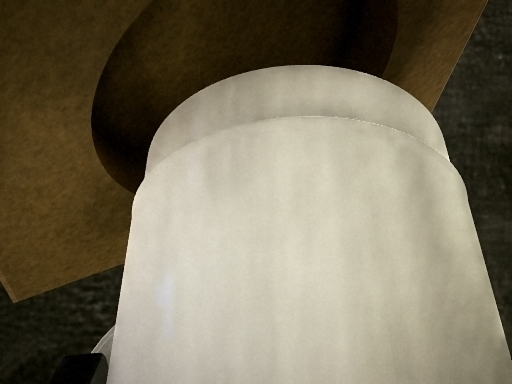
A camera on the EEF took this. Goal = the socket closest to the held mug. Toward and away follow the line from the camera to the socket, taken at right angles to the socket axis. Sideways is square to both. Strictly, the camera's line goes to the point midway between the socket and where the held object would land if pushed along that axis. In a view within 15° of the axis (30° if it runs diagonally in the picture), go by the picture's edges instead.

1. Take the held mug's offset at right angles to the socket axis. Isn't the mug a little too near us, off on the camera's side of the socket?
No

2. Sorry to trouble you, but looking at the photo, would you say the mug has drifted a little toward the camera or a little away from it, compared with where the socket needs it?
away

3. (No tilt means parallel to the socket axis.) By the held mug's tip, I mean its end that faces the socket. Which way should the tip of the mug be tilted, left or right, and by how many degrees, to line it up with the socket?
Left, 23.9 degrees

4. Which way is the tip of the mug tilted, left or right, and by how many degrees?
Right, 23.9 degrees

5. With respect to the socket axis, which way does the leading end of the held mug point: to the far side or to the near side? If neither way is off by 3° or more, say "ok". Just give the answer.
far side

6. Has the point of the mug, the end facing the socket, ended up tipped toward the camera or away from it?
Away from it
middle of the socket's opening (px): [256, 95]
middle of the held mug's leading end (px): [294, 170]
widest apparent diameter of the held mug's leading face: 293 px
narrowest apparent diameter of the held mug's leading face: 181 px
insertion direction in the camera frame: [-0.45, -0.74, 0.50]
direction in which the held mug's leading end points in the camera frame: [0.00, -0.82, 0.57]
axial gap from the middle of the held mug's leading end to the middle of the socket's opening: 15.3 mm
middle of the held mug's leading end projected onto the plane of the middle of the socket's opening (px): [263, 125]
